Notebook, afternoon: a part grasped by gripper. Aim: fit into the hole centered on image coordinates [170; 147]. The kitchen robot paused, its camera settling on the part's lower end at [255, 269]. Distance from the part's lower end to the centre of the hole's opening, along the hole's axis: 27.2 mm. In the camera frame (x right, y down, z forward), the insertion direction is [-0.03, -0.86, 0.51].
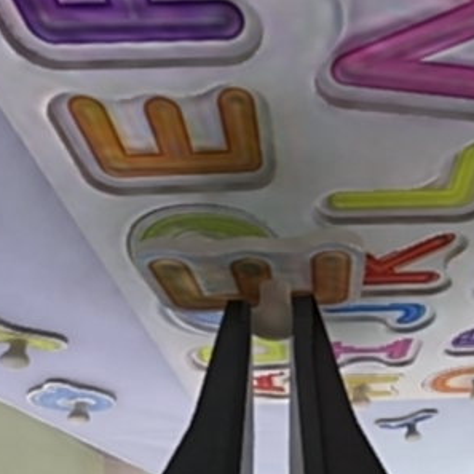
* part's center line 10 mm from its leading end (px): [254, 314]
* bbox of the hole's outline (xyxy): [48, 84, 276, 196]
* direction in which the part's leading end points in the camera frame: [-0.03, -0.90, 0.44]
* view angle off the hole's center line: 46°
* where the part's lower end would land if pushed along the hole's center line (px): [257, 172]
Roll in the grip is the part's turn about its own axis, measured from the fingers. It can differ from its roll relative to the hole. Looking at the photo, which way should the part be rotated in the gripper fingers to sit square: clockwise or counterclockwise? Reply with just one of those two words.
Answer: clockwise
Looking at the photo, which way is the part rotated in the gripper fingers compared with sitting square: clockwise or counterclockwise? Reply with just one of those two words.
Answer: counterclockwise
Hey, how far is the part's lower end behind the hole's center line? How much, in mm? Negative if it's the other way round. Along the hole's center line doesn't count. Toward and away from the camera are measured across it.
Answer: +4.5
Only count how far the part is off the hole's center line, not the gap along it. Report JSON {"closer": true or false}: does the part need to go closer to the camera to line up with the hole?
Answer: {"closer": true}
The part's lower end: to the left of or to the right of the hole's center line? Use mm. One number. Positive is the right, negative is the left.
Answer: +20.0
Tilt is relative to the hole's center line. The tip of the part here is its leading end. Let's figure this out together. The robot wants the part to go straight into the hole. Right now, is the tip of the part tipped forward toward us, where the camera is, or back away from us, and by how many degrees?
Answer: Forward toward us, 4 degrees.
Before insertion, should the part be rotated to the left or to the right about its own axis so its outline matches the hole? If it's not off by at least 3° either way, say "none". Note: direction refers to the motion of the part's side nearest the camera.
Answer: none
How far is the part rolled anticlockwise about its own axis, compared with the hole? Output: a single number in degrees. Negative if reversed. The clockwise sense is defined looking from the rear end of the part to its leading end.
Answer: 0
